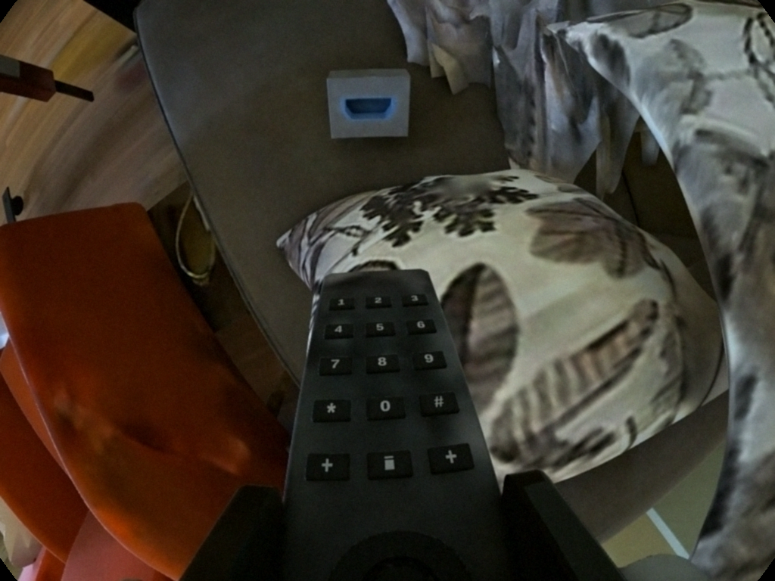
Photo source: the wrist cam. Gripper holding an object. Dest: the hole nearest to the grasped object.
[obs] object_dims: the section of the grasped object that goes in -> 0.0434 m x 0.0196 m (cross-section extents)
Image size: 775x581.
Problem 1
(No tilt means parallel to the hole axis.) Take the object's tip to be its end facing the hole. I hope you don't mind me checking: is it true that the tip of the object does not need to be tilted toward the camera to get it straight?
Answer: No
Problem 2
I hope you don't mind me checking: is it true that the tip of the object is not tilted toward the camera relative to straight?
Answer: Yes
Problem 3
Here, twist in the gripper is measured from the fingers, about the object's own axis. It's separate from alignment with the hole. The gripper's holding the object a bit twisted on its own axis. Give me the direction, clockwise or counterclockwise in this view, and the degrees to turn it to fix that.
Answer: Counterclockwise, 2°
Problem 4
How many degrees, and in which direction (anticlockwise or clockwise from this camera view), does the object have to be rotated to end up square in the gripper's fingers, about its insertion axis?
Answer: 2°, anticlockwise
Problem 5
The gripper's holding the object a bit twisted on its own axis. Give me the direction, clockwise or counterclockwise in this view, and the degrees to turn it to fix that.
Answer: Counterclockwise, 2°
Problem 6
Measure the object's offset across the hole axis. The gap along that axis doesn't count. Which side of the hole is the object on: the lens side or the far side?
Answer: the far side
